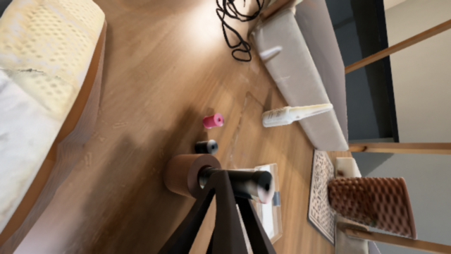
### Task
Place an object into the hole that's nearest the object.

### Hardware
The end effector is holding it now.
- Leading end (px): [207, 178]
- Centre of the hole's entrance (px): [206, 176]
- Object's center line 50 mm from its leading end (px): [252, 184]
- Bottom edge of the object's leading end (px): [206, 190]
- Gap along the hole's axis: 2.8 mm
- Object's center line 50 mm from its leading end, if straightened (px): [252, 185]
